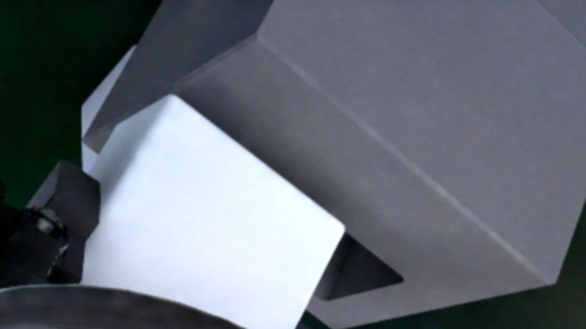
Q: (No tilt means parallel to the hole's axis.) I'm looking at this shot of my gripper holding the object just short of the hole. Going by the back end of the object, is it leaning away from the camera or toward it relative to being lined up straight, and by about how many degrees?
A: Away from the camera, 5°
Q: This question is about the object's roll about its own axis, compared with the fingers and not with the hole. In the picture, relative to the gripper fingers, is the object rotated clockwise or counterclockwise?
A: It's rotated clockwise.
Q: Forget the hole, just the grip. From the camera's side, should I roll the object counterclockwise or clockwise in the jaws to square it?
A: counterclockwise
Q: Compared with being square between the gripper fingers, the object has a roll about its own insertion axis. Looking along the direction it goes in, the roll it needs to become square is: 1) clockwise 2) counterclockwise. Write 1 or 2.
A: 2
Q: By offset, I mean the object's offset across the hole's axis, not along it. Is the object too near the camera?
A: Yes
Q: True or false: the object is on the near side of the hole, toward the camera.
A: True
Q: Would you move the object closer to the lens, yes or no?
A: No
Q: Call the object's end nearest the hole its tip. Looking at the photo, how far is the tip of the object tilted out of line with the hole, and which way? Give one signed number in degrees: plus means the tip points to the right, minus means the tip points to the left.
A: 2°
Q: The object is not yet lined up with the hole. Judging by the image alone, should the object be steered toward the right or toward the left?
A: Toward the right
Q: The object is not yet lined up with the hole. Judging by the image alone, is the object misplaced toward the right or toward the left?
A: Toward the left
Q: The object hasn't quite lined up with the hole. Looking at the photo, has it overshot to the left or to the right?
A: It has overshot to the left.
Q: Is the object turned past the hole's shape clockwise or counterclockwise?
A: counterclockwise
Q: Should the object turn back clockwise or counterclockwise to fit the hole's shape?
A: clockwise
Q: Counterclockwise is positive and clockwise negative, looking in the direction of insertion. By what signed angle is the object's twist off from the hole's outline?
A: +2°
